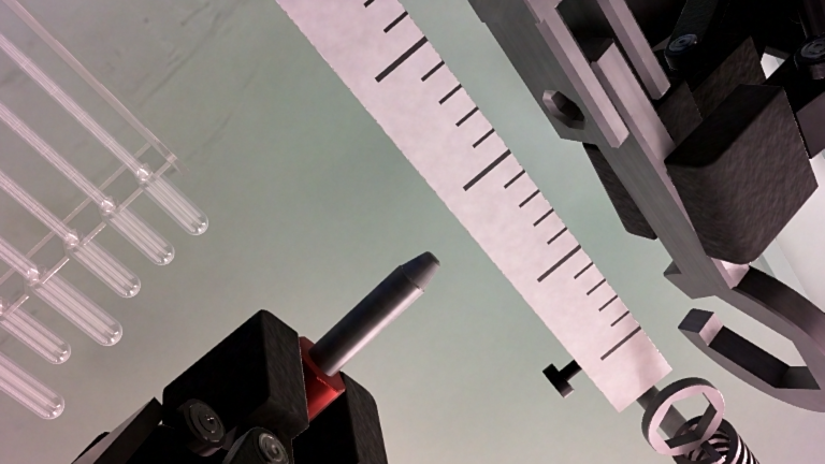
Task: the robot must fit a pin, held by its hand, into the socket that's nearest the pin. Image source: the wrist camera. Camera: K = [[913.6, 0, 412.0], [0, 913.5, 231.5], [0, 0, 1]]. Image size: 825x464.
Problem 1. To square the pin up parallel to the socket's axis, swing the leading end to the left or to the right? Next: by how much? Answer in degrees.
left, 6°
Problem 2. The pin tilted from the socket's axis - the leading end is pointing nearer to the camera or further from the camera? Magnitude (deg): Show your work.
If it were straight, the pin would be seen about 76° from end-on
It's seen about 97° from end-on
Its back end leans 97 - 76 = 21° further from the camera, so its leading end points nearer to the camera
So: nearer, 21°
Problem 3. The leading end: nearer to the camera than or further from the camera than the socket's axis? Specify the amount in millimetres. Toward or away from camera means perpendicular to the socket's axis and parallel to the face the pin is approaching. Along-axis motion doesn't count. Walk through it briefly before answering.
Leading end at (434, 257), socket at (564, 109)
Gap along the axis ≈ 24.8 mm
Pushed straight in, it lands at (546, 130)
Its miss has a component of 27.6 px further from the camera
Scale that way ≈ 3.15 px/mm
Offset = 27.6 / 3.15 = 8.8 mm
So: further, 8.8 mm
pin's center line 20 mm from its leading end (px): (329, 354)
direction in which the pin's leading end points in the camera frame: [0.73, -0.68, -0.13]
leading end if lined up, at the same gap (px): (446, 245)
